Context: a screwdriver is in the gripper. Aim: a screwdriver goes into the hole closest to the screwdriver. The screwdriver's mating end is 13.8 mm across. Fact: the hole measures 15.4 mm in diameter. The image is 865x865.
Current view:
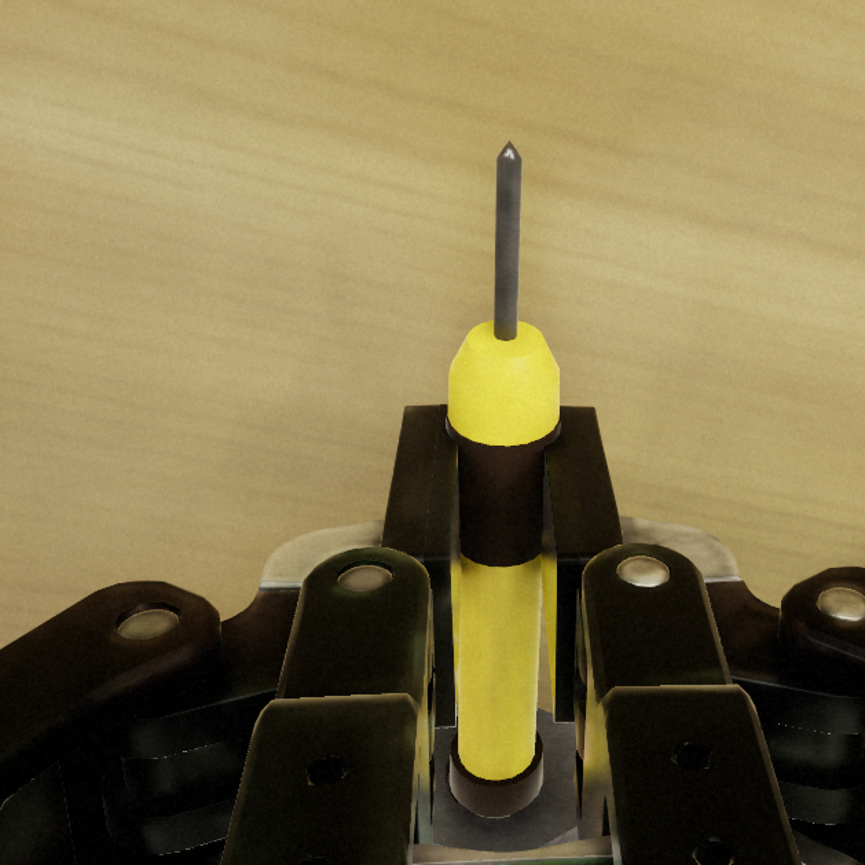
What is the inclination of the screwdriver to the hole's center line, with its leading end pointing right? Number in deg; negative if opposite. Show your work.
Leading end at (496, 790)
50 mm back along its center line: (501, 533)
If it were straight, that would be at (505, 530)
The difference has a component of 4.0 px left
At about 7.72 px/mm, that's 4.0 / 7.72 = 0.5 mm
Its back end leans asin(0.5 / 50) = 1° that way, so its leading end points right
Answer: 1
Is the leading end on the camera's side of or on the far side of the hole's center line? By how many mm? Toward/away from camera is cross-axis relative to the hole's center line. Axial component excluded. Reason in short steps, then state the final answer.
Leading end at (496, 790), hole at (495, 773)
Gap along the axis ≈ 2.1 mm
Pushed straight in, it lands at (495, 799)
Its miss has a component of 26.6 px towards the camera
Scale that way ≈ 5.35 px/mm
Offset = 26.6 / 5.35 = 5.0 mm
Answer: Camera's side, 5.0 mm
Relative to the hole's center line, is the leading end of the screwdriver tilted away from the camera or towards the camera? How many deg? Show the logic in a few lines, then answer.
If it were straight, the screwdriver would be seen about 40° from end-on
It's seen about 39° from end-on
Its back end leans 40 - 39 = 1° towards the camera, so its leading end points away from the camera
Answer: Away, 1°
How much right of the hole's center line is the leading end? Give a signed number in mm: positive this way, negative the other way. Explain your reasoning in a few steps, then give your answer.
Leading end at (496, 790), hole at (495, 773)
Gap along the axis ≈ 2.1 mm
Pushed straight in, it lands at (495, 799)
Its miss has a component of 1.7 px right
Scale that way ≈ 6.55 px/mm
Offset = 1.7 / 6.55 = 0.3 mm
Answer: 0.3
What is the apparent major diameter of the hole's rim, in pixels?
100 px
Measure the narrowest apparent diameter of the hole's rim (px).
80 px
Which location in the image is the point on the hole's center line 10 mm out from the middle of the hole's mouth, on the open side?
(496, 727)
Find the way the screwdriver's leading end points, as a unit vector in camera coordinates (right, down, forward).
[-0.07, 0.86, 0.51]
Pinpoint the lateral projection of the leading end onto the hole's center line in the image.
(495, 763)
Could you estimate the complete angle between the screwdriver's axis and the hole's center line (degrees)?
1°
